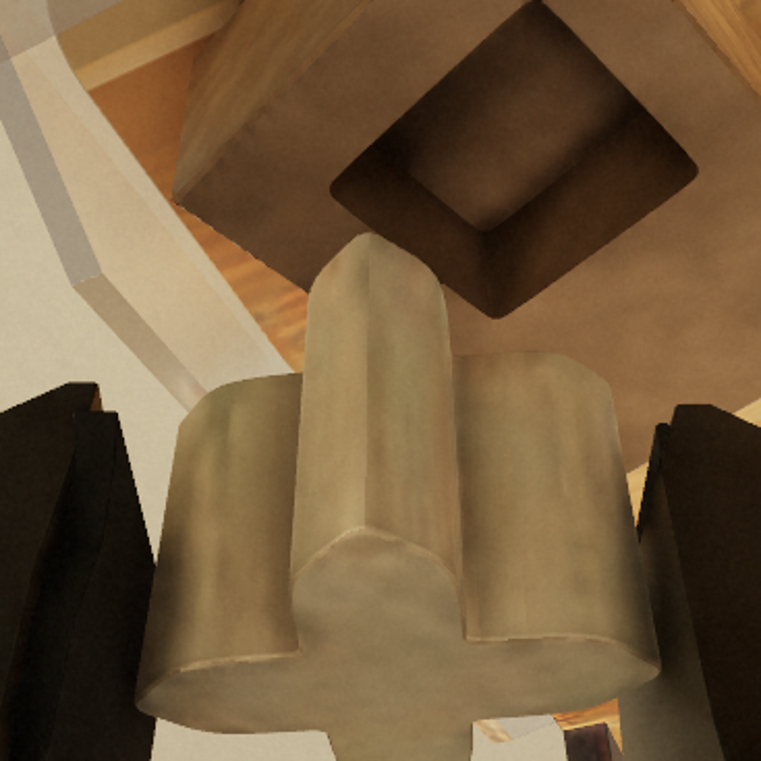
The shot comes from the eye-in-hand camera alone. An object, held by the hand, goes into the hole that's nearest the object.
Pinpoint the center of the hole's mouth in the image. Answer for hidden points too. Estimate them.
[513, 181]

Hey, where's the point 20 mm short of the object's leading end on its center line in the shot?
[390, 630]

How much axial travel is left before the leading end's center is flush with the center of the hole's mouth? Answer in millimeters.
28.6 mm

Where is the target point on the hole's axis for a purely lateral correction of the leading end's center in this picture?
[549, 406]

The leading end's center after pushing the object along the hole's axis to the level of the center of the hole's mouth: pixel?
[381, 181]

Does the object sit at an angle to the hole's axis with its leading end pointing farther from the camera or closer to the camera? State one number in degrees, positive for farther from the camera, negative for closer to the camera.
+1.1

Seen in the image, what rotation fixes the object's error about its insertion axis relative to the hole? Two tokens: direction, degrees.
clockwise 5.8

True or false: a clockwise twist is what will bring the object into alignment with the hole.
True

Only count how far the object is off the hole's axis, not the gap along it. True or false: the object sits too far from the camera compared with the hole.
False

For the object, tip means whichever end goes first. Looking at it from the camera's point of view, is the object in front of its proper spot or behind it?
front

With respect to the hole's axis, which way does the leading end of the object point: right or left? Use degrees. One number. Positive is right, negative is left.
+1.3

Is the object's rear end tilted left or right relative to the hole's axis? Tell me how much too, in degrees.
left, 1.3 degrees
